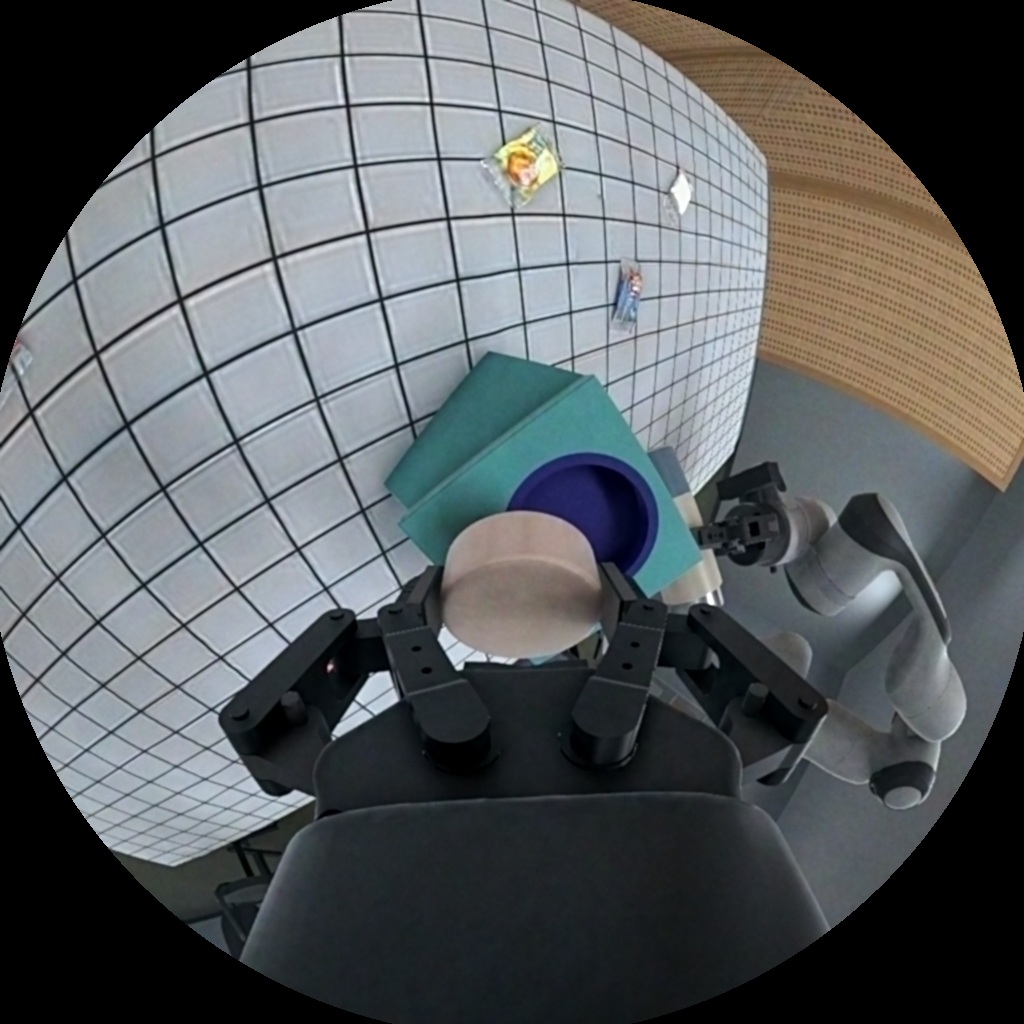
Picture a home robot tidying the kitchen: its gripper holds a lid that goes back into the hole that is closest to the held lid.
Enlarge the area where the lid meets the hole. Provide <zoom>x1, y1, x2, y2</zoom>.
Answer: <zoom>270, 410, 690, 830</zoom>
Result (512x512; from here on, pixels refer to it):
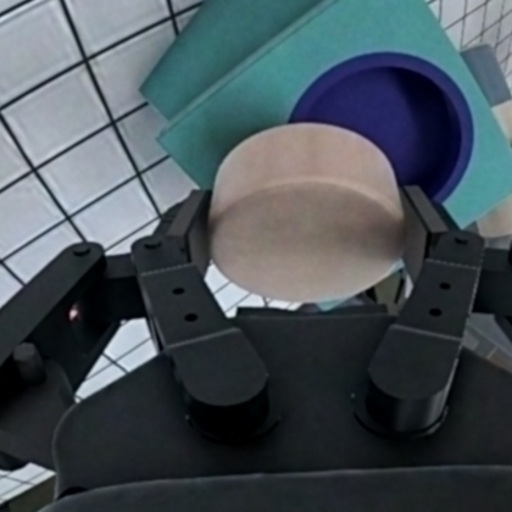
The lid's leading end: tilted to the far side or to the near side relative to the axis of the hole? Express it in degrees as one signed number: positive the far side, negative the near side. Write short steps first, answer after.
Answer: Leading end at (305, 195)
20 mm back along its center line: (306, 239)
If it were straight, that would be at (307, 226)
The difference has a component of 13.8 px to the far side
At about 2.6 px/mm, that's 13.8 / 2.6 = 5.3 mm
Its rear end leans asin(5.3 / 20) = 15° that way, so its leading end points to the near side
Answer: -15
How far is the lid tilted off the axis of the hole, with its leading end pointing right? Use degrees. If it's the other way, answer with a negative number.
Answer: 4
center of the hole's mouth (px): (382, 149)
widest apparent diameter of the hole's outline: 168 px
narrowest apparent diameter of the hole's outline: 151 px
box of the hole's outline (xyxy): [297, 66, 461, 220]
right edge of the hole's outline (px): (461, 127)
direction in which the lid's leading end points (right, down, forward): [-0.01, -0.59, 0.80]
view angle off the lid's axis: 46°
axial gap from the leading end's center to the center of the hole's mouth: 21.0 mm
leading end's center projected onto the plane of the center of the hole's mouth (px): (303, 169)
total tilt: 16°
